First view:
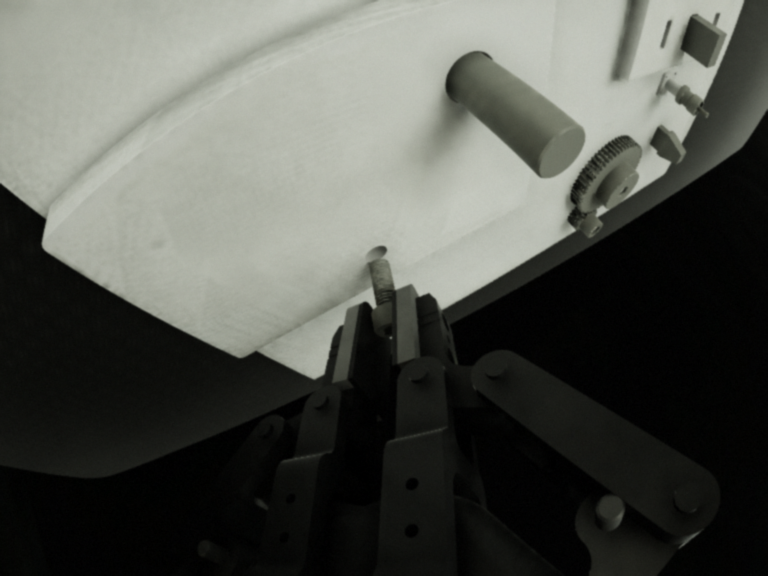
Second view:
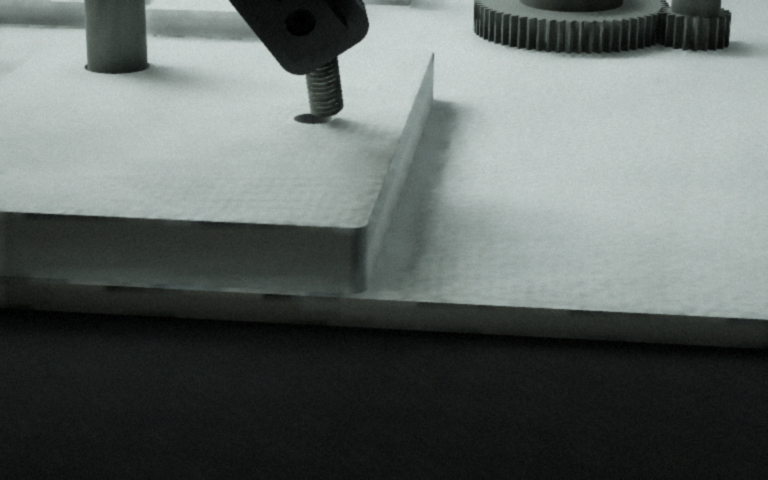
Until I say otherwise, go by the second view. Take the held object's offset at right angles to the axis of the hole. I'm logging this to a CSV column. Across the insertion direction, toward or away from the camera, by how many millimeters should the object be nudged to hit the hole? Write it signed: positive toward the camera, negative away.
-1.3

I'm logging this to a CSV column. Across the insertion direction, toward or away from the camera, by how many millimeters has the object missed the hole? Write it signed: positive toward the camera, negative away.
1.3

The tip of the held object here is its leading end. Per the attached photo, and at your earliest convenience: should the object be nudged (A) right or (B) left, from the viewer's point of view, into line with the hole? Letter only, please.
B

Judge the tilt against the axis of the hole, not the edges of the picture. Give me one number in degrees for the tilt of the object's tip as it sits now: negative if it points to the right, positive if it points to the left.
-6°

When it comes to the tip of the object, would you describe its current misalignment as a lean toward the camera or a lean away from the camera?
Away

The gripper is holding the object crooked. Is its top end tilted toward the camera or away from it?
toward

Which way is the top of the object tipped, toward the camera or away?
toward
